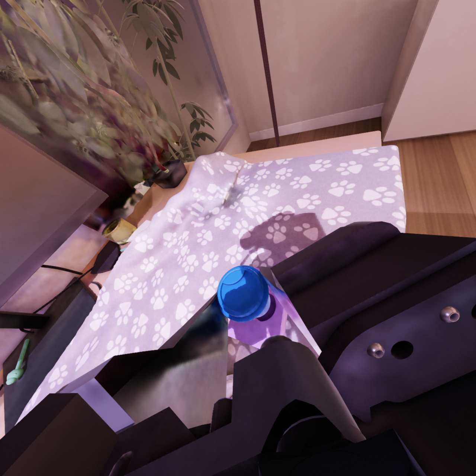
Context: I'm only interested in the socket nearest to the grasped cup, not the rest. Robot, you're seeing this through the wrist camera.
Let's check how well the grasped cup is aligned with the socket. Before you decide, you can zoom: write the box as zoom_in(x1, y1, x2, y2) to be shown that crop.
zoom_in(220, 260, 320, 360)
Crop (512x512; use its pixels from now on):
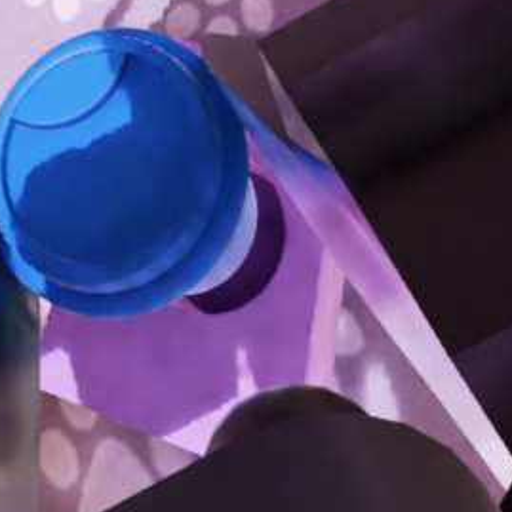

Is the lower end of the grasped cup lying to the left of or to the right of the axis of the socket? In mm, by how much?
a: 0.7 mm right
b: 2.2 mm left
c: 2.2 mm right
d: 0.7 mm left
c

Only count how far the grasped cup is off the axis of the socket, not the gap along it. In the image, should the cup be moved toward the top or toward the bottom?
Top

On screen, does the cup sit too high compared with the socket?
No

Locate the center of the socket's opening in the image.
(204, 223)

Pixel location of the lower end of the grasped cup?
(182, 210)

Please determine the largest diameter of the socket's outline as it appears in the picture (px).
172

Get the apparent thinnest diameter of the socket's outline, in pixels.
155

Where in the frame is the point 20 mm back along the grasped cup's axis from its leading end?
(149, 187)

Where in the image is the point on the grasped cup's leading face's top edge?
(178, 133)

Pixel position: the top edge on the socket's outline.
(198, 142)

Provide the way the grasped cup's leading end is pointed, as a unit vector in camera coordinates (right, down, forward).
[0.36, 0.51, 0.78]

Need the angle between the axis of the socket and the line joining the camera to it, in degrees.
16

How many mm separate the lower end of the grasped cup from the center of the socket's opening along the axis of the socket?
25.0 mm

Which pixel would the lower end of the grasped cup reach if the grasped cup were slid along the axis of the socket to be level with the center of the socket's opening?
(215, 231)
